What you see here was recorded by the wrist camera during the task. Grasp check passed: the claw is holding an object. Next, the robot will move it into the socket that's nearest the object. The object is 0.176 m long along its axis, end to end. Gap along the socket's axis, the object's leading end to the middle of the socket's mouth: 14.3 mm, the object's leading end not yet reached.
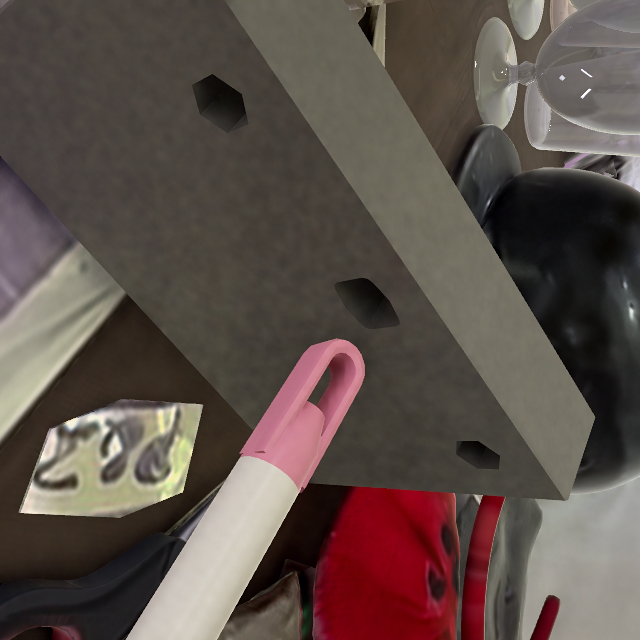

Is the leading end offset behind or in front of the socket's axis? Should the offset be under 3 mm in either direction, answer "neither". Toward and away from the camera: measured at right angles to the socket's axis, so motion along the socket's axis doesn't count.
neither
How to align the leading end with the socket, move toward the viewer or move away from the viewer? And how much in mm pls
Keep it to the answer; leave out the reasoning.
Away, 2 mm
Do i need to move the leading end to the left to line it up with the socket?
Yes
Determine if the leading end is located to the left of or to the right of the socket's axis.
Right
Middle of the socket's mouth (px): (366, 304)
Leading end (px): (344, 348)
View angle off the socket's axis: 54°
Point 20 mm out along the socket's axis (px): (326, 371)
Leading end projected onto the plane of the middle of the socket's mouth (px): (372, 301)
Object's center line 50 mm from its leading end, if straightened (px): (220, 556)
